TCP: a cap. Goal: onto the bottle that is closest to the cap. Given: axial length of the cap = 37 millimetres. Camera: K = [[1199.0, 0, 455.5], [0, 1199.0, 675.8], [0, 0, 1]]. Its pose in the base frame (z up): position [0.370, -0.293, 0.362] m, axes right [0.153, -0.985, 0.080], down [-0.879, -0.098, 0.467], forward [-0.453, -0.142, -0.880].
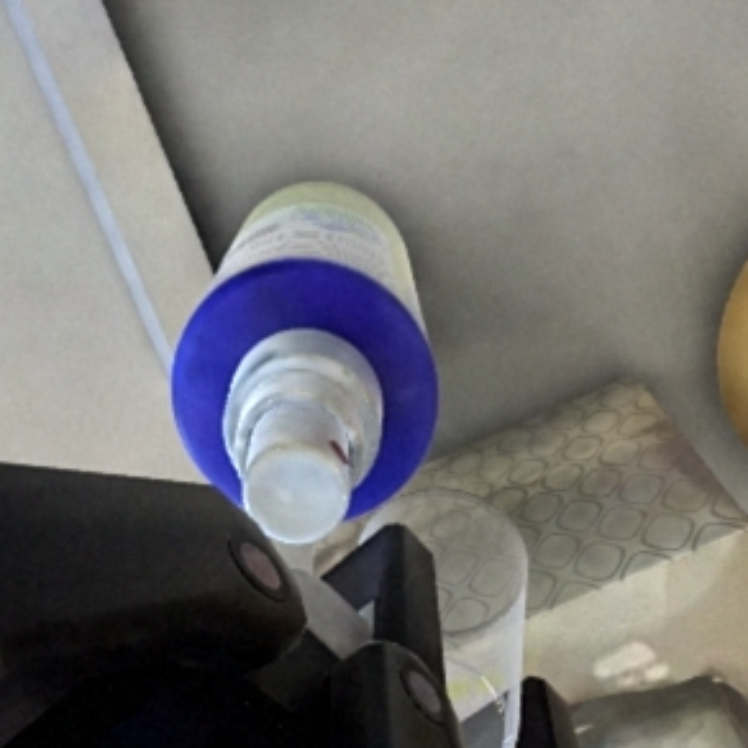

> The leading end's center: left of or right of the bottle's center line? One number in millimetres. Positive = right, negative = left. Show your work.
Leading end at x=441, y=564, bottle at x=296, y=495
Gap along the axis ≈ 23.1 mm
Pushed straight on, it lands at x=431, y=506
Its miss has a component of 134.6 px right
Scale that way ≈ 6.64 px/mm
Offset = 134.6 / 6.64 = 20.3 mm
=> 20.3
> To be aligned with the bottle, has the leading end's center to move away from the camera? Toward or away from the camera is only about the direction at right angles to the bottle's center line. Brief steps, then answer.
Leading end at x=441, y=564, bottle at x=296, y=495
Gap along the axis ≈ 23.1 mm
Pushed straight on, it lands at x=431, y=506
Its miss has a component of 14.1 px away from the camera
Scale that way ≈ 6.31 px/mm
Offset = 14.1 / 6.31 = 2.2 mm
=> no
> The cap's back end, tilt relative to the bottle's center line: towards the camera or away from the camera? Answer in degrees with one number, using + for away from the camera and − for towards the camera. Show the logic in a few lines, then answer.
If it were straight, the cap would be seen about 23° from end-on
It's seen about 30° from end-on
Its back end leans 30 - 23 = 7° away from the camera, so its leading end points towards the camera
=> 7
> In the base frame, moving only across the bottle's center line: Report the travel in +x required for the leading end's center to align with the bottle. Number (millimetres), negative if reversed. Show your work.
Move right ≈ -20.3 mm, along [0.15, -0.99, 0.00]
Move away from the camera ≈ -2.2 mm, along [-0.99, -0.15, 0.00]
x: -20.3 × 0.15 + -2.2 × -0.99 = -0.9 mm
=> -0.9
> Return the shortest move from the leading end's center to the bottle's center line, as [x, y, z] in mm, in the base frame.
[-0.9, 20.4, 0.0]
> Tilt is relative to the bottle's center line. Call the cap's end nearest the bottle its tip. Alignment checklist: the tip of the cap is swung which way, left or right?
right
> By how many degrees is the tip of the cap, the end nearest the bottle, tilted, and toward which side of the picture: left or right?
7° to the right
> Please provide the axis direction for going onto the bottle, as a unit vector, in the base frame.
[0.00, 0.00, -1.00]
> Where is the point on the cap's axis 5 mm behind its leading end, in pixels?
x=439, y=583
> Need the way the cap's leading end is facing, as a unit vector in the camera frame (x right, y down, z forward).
[0.05, -0.57, 0.82]
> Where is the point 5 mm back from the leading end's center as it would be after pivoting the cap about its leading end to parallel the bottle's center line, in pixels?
x=444, y=579
